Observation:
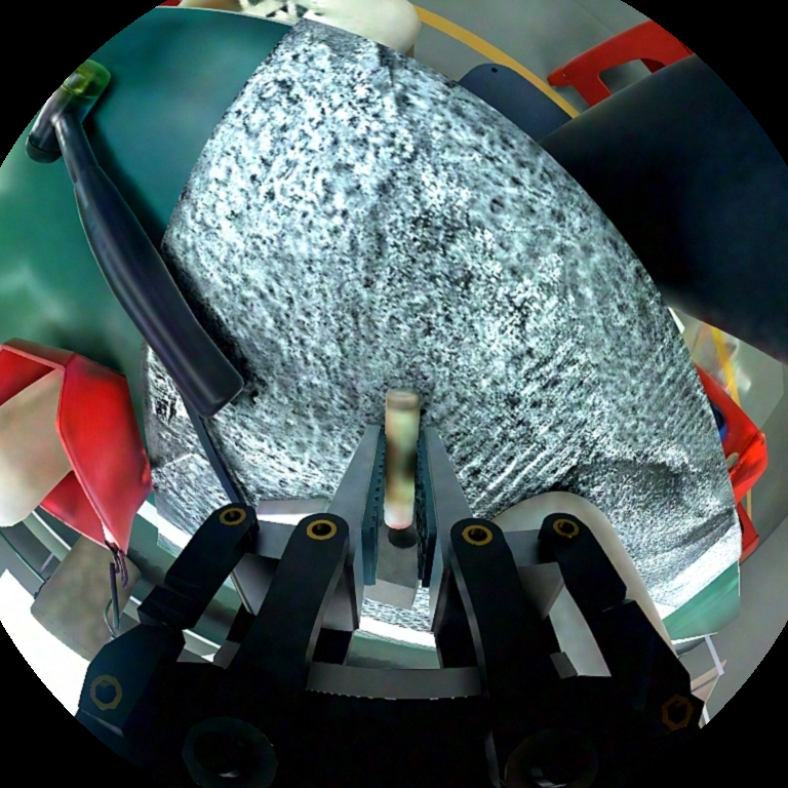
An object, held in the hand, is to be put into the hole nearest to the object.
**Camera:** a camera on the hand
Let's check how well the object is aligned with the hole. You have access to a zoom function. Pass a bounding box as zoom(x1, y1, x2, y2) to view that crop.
zoom(310, 430, 470, 590)
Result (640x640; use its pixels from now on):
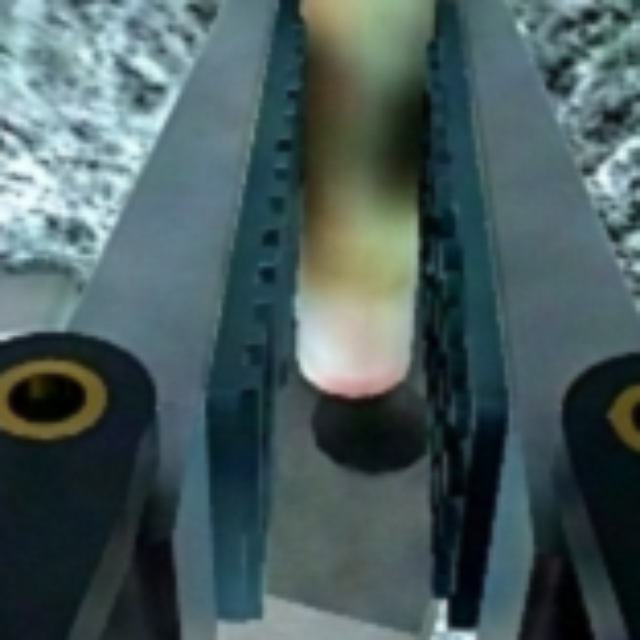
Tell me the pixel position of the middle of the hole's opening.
(374, 424)
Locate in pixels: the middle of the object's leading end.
(353, 366)
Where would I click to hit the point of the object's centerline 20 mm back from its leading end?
(359, 226)
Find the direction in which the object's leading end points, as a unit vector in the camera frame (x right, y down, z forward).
[-0.02, 0.95, 0.32]
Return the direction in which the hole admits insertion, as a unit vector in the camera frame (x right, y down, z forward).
[-0.02, 0.89, 0.45]
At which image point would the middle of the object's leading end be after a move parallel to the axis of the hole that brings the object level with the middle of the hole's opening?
(353, 377)
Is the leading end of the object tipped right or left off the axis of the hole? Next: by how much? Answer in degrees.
0.3° right
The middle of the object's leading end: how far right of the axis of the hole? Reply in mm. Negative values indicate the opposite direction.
-2.7
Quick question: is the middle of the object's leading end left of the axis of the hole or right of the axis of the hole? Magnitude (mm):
2.7 mm left
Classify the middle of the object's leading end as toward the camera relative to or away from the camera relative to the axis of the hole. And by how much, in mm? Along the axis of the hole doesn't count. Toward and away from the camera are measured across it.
6.7 mm away
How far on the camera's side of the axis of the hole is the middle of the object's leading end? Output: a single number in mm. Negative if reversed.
-6.7
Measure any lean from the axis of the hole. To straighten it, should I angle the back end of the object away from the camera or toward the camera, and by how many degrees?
Toward the camera, 8.2 degrees
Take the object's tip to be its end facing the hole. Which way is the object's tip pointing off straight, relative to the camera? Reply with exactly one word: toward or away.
toward
